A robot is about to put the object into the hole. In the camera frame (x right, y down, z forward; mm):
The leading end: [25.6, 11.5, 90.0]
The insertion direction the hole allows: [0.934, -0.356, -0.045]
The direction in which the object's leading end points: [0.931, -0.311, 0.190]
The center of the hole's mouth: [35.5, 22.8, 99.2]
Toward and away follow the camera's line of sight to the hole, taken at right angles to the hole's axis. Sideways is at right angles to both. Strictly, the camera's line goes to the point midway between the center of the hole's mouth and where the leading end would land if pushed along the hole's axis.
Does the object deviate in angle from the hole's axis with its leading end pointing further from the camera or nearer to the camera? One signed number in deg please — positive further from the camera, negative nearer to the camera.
14
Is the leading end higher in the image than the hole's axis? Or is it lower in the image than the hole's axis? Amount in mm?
higher, 11 mm
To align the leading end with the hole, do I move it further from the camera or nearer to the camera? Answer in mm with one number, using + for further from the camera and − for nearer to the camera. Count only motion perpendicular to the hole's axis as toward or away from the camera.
13
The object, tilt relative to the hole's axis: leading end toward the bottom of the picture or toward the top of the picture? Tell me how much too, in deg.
up, 1 deg
